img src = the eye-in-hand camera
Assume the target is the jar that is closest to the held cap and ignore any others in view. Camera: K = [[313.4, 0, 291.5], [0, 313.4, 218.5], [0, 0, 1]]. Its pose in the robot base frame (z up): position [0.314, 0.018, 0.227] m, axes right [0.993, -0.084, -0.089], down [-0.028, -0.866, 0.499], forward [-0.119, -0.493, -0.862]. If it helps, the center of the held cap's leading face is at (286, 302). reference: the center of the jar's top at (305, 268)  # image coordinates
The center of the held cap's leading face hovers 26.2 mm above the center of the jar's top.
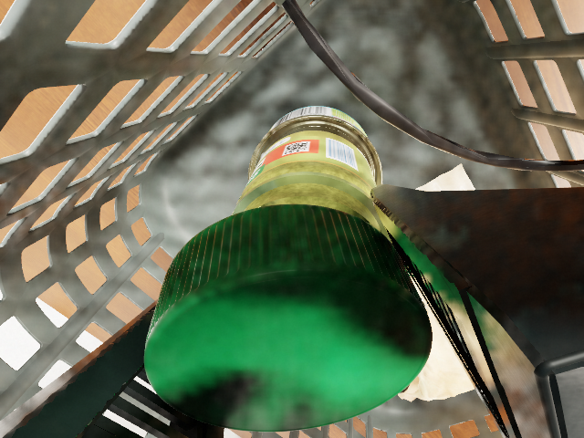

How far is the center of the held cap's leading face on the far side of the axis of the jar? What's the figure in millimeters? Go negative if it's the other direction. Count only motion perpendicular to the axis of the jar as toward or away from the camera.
-9
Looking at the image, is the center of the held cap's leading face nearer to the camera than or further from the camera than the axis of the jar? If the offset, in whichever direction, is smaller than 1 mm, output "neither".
nearer
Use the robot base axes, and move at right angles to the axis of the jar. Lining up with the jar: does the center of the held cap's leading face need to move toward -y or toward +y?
-y
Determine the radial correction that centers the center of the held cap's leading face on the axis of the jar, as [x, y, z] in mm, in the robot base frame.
[3.2, -9.1, 0.0]
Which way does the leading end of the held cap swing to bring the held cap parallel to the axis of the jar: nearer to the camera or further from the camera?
further
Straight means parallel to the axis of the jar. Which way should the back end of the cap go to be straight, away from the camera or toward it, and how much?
Toward the camera, 5 degrees.
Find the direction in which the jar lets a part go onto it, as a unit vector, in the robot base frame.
[0.00, 0.00, -1.00]
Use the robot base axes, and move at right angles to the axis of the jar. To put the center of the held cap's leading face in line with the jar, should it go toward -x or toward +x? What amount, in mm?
+x, 3 mm
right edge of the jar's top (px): (386, 278)
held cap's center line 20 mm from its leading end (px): (293, 371)
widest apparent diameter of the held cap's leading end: 241 px
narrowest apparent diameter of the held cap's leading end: 163 px
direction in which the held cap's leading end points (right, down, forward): [-0.09, -0.58, 0.81]
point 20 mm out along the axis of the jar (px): (301, 309)
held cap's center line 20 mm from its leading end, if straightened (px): (277, 366)
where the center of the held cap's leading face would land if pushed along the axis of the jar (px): (294, 248)
